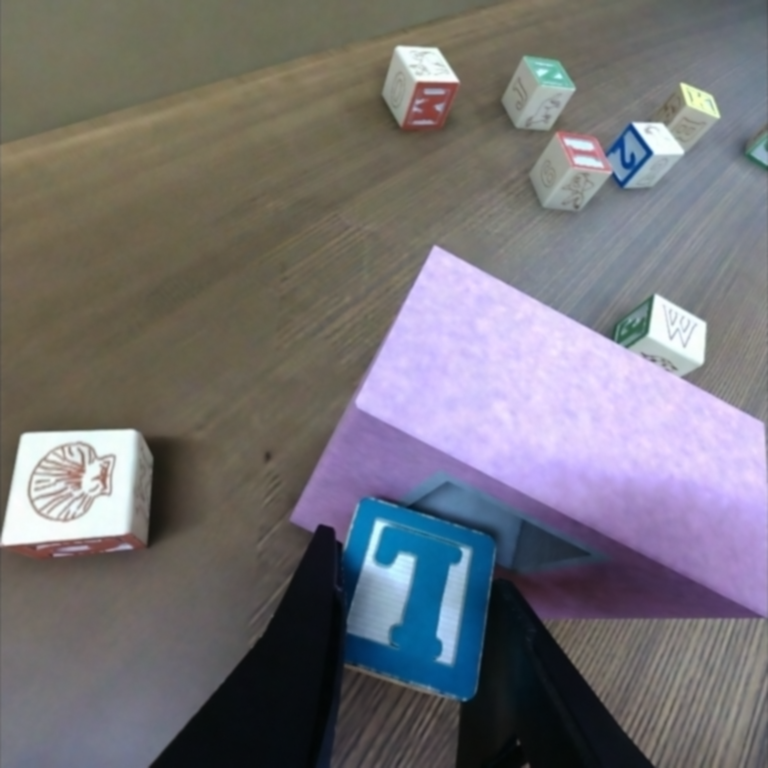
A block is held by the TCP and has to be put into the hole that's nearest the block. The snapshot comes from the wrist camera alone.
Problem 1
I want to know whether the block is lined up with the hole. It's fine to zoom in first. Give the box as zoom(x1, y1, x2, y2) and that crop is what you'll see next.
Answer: zoom(220, 308, 680, 768)
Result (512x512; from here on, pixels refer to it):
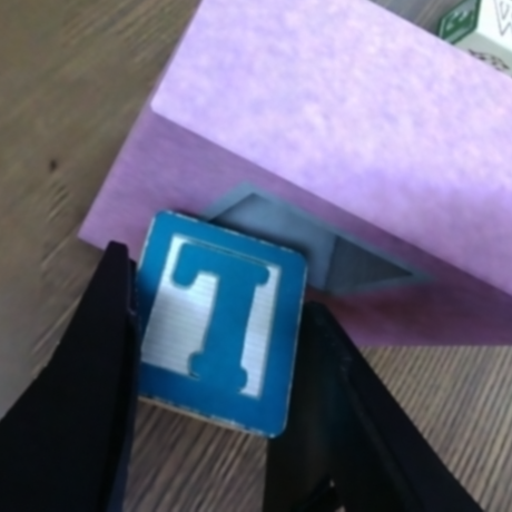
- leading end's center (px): (216, 249)
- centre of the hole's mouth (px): (292, 248)
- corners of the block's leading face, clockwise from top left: (158, 206), (308, 254), (263, 283), (144, 245)
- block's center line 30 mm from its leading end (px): (179, 408)
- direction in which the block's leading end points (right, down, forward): [0.26, -0.81, 0.53]
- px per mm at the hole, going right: 5.4
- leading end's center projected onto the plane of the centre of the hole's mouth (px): (220, 238)
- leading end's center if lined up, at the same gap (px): (289, 260)
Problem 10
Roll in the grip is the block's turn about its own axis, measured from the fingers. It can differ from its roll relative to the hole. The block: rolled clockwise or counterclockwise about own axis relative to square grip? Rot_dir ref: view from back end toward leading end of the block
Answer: counterclockwise
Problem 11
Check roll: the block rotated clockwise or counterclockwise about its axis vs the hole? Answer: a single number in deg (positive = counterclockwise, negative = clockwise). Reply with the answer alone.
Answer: +8
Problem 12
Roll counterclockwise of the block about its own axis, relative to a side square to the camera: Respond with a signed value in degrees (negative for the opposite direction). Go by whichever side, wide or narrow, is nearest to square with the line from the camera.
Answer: -8
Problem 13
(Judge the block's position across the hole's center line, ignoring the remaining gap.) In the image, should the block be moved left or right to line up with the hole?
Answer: Right
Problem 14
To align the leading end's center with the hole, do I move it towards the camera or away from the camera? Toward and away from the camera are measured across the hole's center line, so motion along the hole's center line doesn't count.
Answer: towards
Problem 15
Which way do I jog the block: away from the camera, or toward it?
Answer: toward
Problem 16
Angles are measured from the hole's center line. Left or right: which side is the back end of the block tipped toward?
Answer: Right
